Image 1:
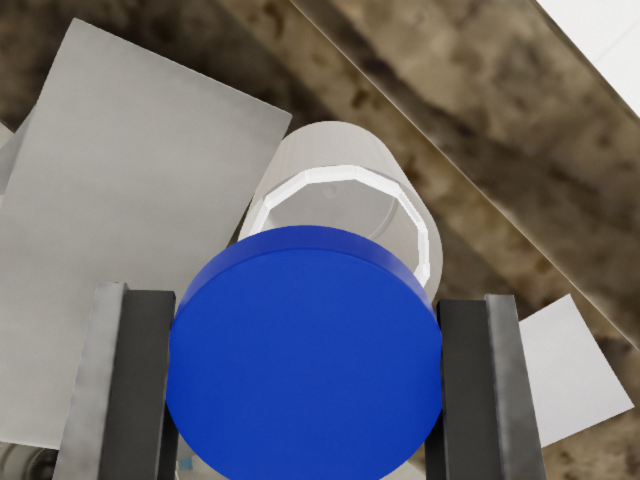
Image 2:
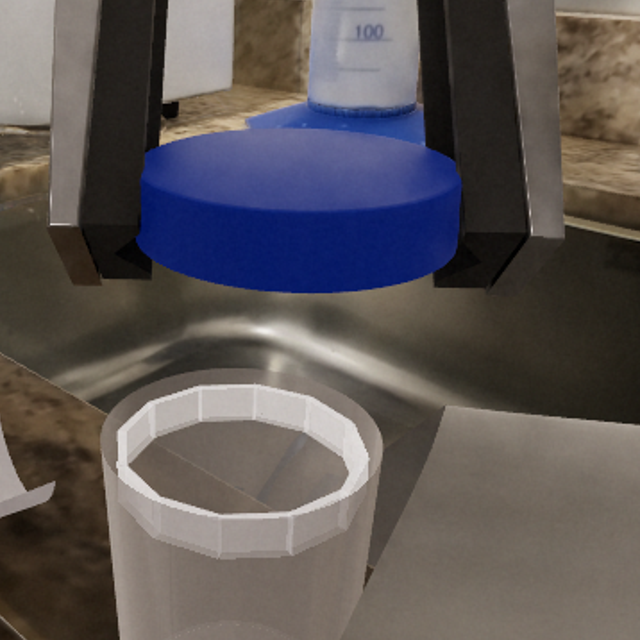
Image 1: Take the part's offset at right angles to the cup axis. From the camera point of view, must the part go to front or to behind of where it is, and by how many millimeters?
To front, 2.0 mm
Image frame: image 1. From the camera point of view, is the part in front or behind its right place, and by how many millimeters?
Behind, 2.0 mm
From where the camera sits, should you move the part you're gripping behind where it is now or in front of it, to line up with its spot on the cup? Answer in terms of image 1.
In front
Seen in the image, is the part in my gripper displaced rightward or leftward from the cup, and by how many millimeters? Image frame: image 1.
Leftward, 7.2 mm
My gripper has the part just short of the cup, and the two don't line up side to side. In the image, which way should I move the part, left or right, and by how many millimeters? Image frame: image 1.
Right, 7.2 mm
